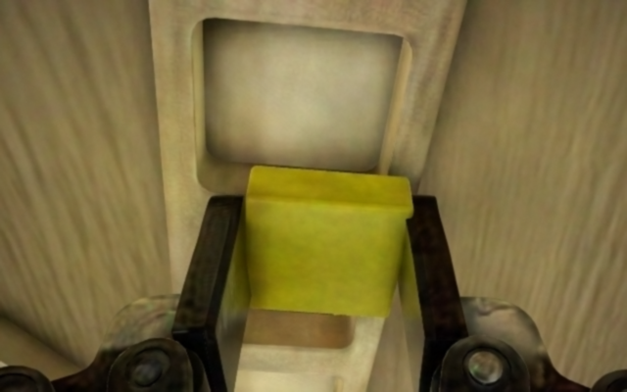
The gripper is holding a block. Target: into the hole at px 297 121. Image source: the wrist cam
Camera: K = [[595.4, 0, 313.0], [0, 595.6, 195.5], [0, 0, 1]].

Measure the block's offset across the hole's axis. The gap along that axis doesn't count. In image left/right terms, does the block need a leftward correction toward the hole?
Yes
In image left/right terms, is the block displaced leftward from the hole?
No
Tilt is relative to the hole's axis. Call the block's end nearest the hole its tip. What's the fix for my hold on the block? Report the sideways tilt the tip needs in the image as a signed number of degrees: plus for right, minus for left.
-2°
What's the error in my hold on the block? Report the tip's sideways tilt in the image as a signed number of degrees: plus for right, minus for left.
2°
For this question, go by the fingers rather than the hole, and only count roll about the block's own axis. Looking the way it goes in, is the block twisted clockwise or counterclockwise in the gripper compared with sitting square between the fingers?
It's twisted clockwise in the gripper.
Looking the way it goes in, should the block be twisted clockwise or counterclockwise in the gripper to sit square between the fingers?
It should be twisted counterclockwise in the gripper.
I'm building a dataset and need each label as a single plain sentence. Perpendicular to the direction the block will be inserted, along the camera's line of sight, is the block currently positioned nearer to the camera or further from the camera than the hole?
It is positioned further from the camera.
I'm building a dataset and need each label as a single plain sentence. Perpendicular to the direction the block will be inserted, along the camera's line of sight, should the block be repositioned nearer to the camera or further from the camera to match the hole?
It should be repositioned nearer to the camera.
